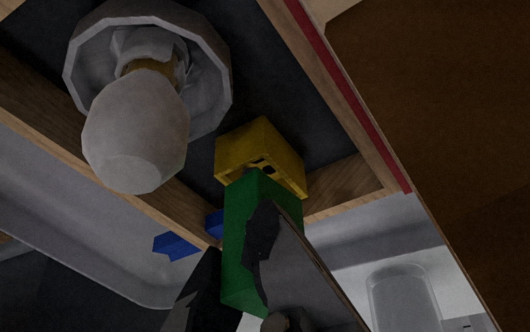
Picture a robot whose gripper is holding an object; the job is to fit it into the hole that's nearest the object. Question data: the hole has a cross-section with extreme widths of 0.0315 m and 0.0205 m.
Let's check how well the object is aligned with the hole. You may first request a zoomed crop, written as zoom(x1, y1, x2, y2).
zoom(160, 50, 430, 320)
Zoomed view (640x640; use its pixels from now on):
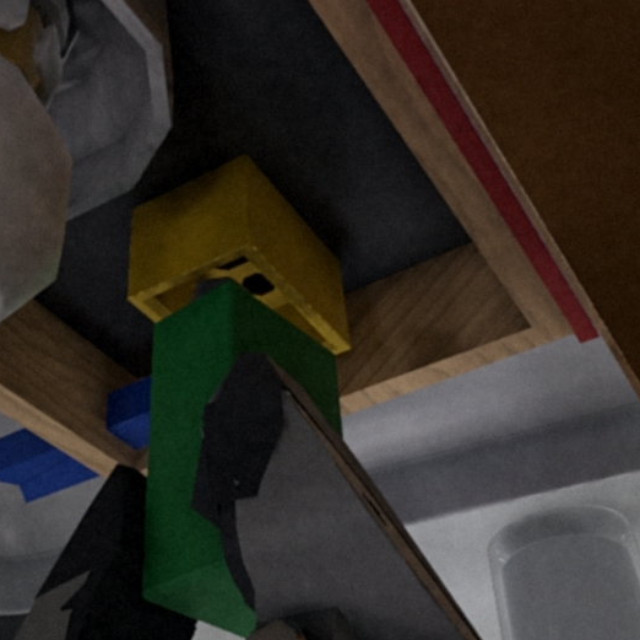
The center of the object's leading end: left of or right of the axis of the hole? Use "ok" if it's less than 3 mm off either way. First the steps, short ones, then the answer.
Leading end at (240, 306), hole at (243, 325)
Gap along the axis ≈ 3.1 mm
Pushed straight in, it lands at (239, 293)
Its miss has a component of 2.3 px left
Scale that way ≈ 5.3 px/mm
Offset = 2.3 / 5.3 = 0.4 mm
Answer: ok
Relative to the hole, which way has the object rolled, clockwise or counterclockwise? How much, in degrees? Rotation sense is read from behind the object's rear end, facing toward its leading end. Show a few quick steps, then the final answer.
Across its leading end, its midline runs from (219, 318) to (261, 295)
Matched to the hole, that would run from (217, 316) to (263, 297)
So it's rolled about 9° counterclockwise
Answer: 9° counterclockwise
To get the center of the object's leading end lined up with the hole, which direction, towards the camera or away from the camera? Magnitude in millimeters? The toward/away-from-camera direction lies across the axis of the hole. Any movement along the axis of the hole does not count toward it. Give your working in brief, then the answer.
Leading end at (240, 306), hole at (243, 325)
Gap along the axis ≈ 3.1 mm
Pushed straight in, it lands at (239, 293)
Its miss has a component of 31.9 px towards the camera
Scale that way ≈ 3.3 px/mm
Offset = 31.9 / 3.3 = 9.7 mm
Answer: 9.7 mm away
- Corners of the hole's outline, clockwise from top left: (144, 301), (246, 256), (335, 347), (240, 384)
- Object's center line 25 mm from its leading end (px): (243, 425)
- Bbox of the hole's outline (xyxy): [144, 256, 335, 384]
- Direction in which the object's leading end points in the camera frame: [-0.03, -0.77, 0.64]
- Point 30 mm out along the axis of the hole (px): (249, 463)
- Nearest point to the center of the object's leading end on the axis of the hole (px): (244, 338)
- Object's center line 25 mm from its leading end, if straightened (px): (245, 424)
